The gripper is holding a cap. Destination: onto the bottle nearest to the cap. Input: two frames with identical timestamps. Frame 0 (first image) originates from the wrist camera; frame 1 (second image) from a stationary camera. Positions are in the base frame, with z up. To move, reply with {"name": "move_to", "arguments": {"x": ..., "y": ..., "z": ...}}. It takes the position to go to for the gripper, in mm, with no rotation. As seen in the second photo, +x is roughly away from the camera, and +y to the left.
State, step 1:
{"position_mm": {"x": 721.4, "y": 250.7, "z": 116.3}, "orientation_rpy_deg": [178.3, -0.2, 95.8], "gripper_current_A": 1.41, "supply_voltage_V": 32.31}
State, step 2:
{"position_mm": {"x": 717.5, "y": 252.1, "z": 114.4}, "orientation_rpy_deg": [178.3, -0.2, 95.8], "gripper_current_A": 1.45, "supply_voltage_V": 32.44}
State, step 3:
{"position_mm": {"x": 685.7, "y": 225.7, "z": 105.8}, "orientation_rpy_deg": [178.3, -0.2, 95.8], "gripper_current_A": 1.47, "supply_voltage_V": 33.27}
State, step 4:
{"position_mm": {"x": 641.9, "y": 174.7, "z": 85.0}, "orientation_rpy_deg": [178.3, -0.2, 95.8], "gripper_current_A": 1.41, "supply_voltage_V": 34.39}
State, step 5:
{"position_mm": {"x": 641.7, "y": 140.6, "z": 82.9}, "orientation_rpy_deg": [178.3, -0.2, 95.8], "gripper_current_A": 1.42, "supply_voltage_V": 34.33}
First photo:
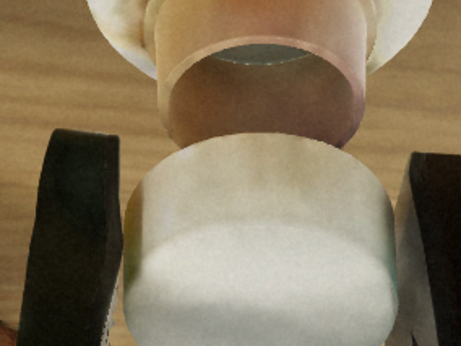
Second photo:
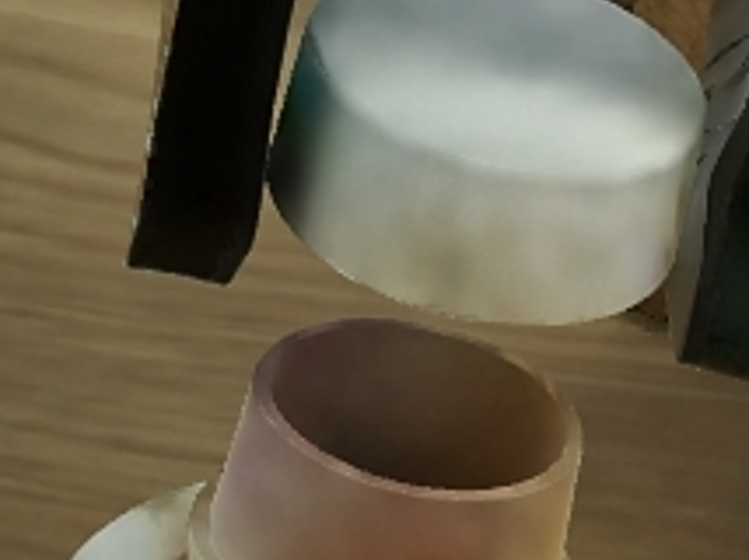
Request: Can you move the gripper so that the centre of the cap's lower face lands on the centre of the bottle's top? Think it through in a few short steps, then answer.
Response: Now at {"x": 641.7, "y": 140.6, "z": 82.9}
Move by {"x": -1.8, "y": 0.2, "z": -13.8}
x: 641.7 - 1.8 = 639.9
y: 140.6 + 0.2 = 140.8
z: 82.9 - 13.8 = 69.1
So: {"name": "move_to", "arguments": {"x": 639.9, "y": 140.8, "z": 69.1}}

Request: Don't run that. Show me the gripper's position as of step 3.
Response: {"x": 685.7, "y": 225.7, "z": 105.8}

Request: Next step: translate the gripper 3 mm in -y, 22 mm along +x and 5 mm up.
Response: {"name": "move_to", "arguments": {"x": 663.7, "y": 137.6, "z": 87.9}}
